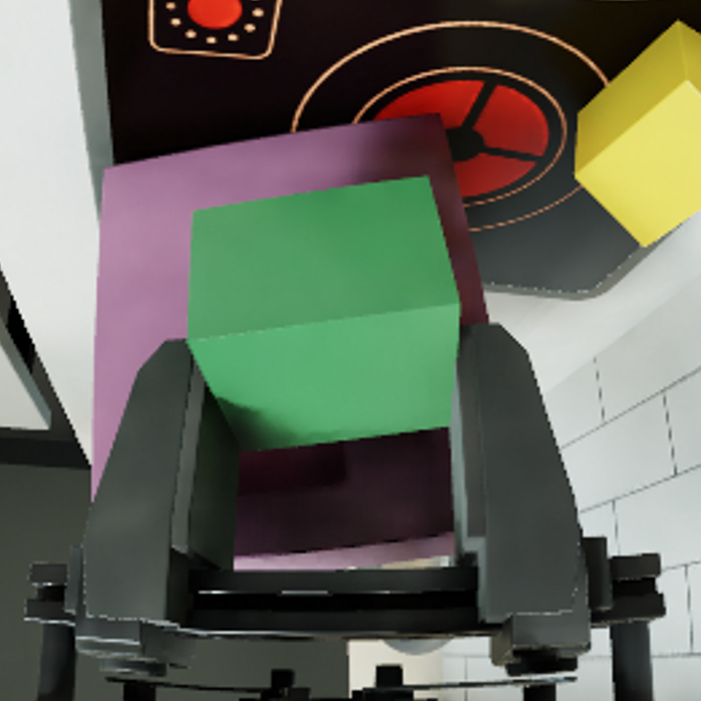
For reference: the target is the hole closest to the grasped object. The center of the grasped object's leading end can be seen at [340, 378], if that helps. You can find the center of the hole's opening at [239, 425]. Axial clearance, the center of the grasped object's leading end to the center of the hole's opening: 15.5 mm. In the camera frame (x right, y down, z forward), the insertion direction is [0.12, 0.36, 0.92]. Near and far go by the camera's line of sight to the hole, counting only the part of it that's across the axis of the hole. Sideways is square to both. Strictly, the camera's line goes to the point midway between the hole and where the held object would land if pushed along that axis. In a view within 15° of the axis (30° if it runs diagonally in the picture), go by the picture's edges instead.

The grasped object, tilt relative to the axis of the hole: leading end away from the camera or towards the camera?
Towards
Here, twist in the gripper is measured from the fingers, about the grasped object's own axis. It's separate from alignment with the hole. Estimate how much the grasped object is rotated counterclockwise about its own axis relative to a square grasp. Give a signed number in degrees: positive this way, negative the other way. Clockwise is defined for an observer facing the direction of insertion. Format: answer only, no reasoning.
6
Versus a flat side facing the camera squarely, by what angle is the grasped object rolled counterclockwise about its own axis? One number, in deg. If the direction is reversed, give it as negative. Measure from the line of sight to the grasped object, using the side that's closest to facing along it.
-4
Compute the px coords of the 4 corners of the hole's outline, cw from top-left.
[144, 372], [332, 346], [347, 483], [146, 505]
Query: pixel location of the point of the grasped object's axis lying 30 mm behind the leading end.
[320, 279]
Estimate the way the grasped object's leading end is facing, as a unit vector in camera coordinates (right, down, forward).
[0.13, 0.52, 0.84]
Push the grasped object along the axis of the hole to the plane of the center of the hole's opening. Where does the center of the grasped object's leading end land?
[347, 404]
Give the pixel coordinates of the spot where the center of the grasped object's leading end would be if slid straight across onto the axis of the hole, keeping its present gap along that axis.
[221, 402]
